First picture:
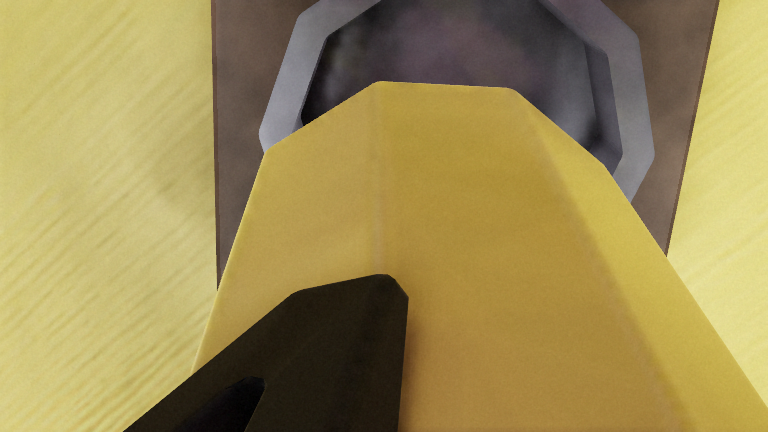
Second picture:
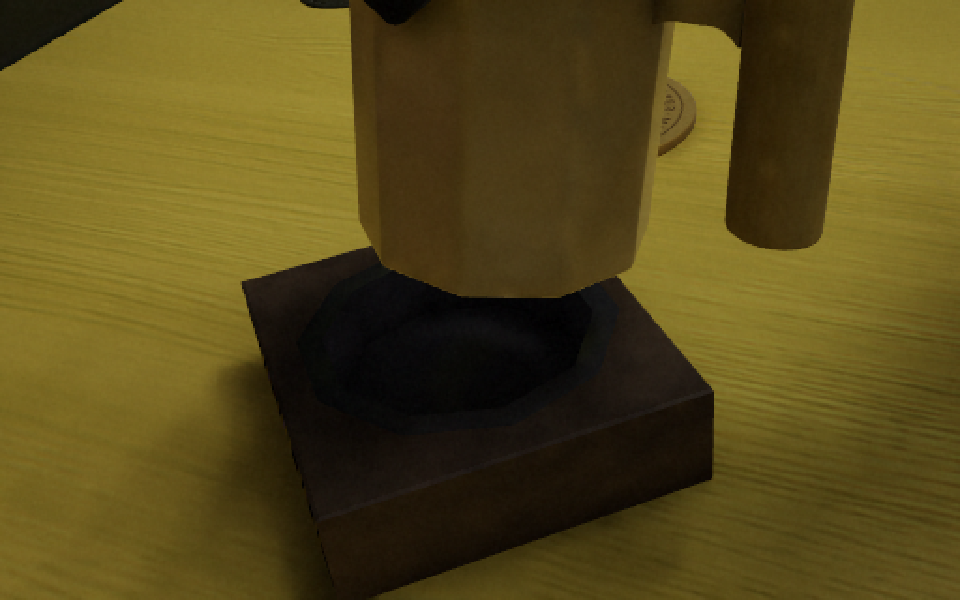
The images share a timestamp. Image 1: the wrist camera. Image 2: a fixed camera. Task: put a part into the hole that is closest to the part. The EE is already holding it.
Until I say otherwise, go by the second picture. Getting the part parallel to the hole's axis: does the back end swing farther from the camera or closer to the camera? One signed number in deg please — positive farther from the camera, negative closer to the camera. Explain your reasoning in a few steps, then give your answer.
If it were straight, the part would be seen about 58° from end-on
It's seen about 62° from end-on
Its back end leans 62 - 58 = 4° farther from the camera, so its leading end points closer to the camera
So: -4
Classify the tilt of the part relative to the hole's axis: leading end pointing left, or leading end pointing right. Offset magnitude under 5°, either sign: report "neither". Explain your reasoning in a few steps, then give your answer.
Leading end at [503, 228]
50 mm back along its center line: [511, 58]
If it were straight, that would be at [484, 64]
The difference has a component of 27.5 px right
At about 3.87 px/mm, that's 27.5 / 3.87 = 7.1 mm
Its back end leans asin(7.1 / 50) = 8° that way, so its leading end points left
So: Left
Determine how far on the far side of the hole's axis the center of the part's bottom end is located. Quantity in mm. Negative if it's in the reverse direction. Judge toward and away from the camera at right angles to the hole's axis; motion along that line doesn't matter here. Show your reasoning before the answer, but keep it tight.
The second picture: leading end at [503, 228], hole at [457, 325]
The first picture: leading end at [425, 257], hole at [457, 145]
Let g be the gap along the axis, d the offset away from the second picture's camera, and s the offset to the right in the second picture
s ≈ 17.4 mm
In the second picture it looks 24.9 mm out along the axis: 0.8 g + 0.6 d - 0.02 s = 24.9
In the first picture it looks -14.3 mm across the axis (right is positive): 0.77 d - 0.63 s = -14.3
Solving: g = 34.8 mm, d = -4.3 mm
So: -4.3
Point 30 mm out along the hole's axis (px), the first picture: [470, 181]
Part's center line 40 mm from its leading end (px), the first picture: [441, 386]
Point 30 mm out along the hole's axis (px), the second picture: [444, 243]
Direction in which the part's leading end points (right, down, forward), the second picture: [-0.03, 0.85, 0.52]
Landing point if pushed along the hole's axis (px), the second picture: [515, 325]
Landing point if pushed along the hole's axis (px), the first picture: [418, 203]
